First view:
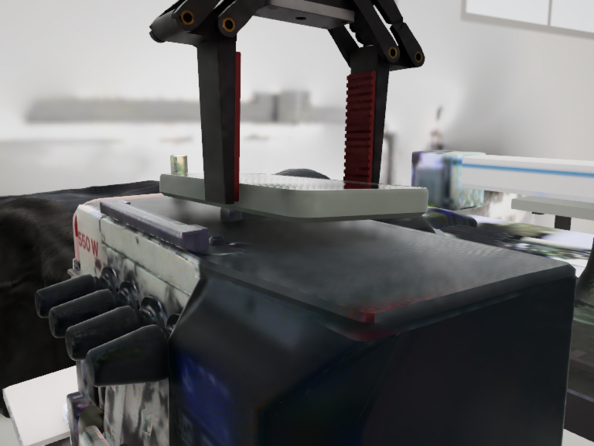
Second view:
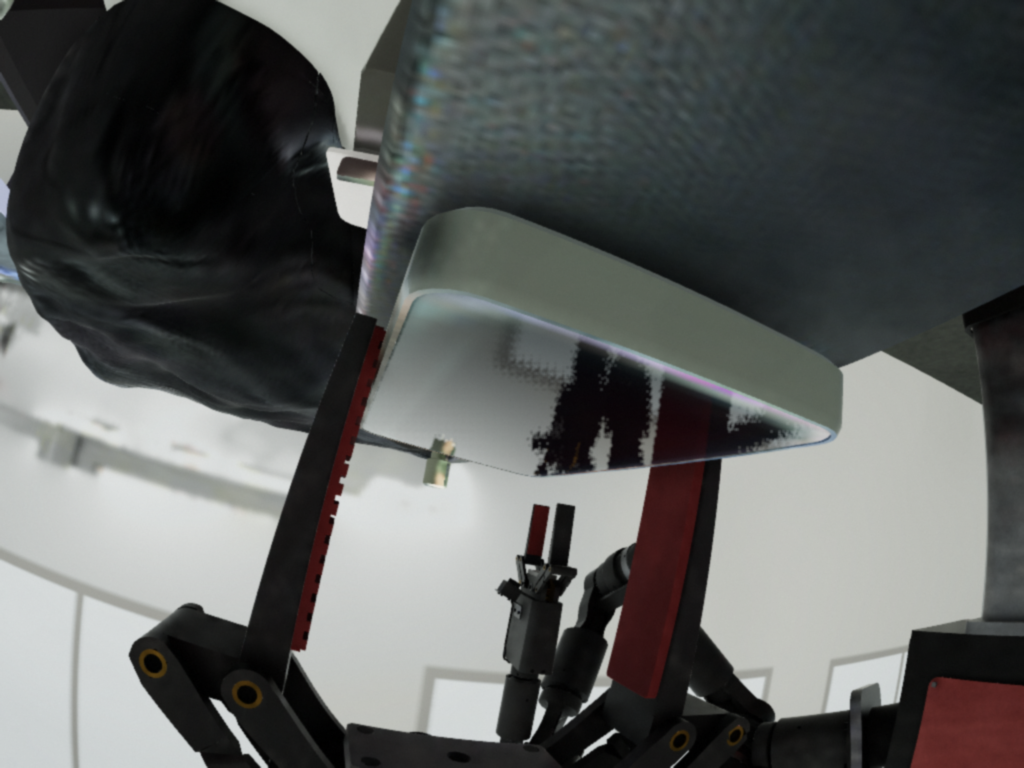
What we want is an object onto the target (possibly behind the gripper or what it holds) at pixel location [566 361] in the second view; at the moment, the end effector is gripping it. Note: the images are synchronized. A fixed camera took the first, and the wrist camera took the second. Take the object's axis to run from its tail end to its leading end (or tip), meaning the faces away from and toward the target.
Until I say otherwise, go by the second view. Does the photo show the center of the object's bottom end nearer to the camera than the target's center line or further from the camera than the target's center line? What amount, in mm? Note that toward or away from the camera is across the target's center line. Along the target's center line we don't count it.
nearer, 0.3 mm

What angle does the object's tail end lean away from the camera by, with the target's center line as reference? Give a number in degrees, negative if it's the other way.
0.6

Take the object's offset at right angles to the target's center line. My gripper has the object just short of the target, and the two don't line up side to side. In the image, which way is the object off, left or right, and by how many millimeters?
Left, 12.1 mm

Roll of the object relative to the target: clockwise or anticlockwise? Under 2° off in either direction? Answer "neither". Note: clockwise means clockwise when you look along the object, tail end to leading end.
neither

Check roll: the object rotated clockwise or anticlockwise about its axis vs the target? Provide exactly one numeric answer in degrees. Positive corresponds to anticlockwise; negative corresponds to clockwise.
-0.6
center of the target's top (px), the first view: (262, 225)
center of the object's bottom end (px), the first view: (275, 204)
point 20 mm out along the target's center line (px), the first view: (261, 188)
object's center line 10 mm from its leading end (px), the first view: (276, 186)
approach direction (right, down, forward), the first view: [0.01, 0.98, 0.18]
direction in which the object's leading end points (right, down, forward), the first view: [-0.03, 0.99, 0.12]
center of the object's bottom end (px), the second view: (520, 389)
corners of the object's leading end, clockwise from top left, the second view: (447, 183), (855, 367), (540, 448), (367, 398)
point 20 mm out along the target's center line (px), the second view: (558, 429)
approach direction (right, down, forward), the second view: [0.15, -0.95, 0.29]
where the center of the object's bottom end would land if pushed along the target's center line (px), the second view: (525, 355)
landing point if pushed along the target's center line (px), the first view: (276, 221)
